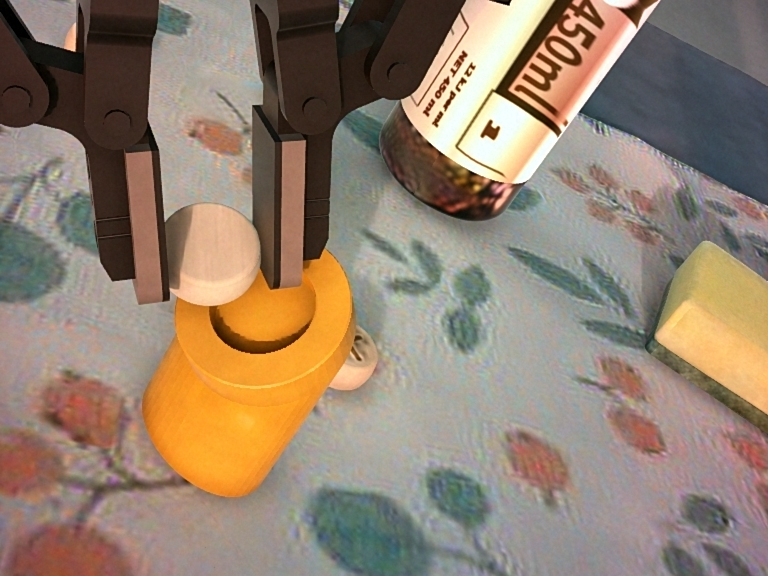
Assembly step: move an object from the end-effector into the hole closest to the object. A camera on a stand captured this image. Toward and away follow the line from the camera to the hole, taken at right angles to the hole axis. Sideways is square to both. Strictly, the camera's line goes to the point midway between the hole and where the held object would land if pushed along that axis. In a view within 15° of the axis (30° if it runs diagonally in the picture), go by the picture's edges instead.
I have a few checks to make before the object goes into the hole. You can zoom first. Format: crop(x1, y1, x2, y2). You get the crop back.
crop(0, 110, 380, 490)
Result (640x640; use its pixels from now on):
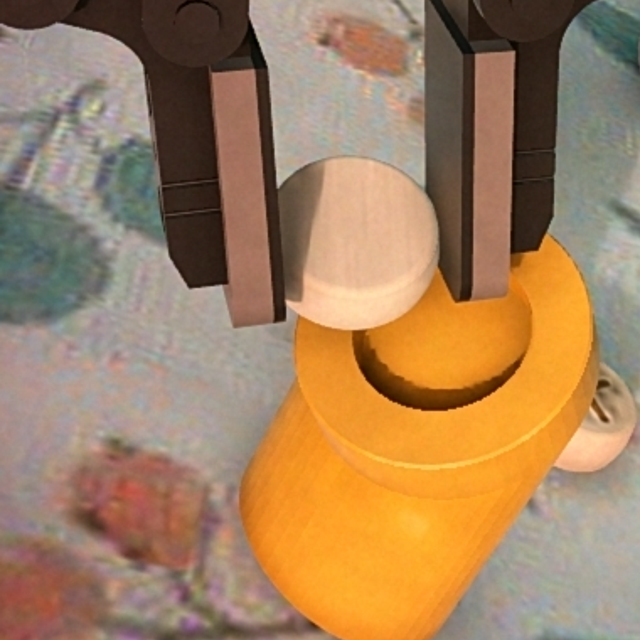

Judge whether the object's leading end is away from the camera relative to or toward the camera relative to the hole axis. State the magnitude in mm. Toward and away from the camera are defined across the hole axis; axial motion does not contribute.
away, 12.4 mm

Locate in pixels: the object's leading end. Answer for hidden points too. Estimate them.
(348, 261)

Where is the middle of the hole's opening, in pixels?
(442, 328)

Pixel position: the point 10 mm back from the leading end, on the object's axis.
(354, 222)

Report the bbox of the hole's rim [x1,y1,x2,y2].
[352, 250, 532, 410]

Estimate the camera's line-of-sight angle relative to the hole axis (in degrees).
30 degrees

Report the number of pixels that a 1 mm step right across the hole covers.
7.2

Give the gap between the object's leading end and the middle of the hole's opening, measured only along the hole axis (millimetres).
5.6 mm

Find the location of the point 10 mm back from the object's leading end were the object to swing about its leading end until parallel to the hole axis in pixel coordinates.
(333, 223)

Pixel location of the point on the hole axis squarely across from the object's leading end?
(435, 309)

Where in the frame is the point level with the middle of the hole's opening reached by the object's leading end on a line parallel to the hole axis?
(357, 281)
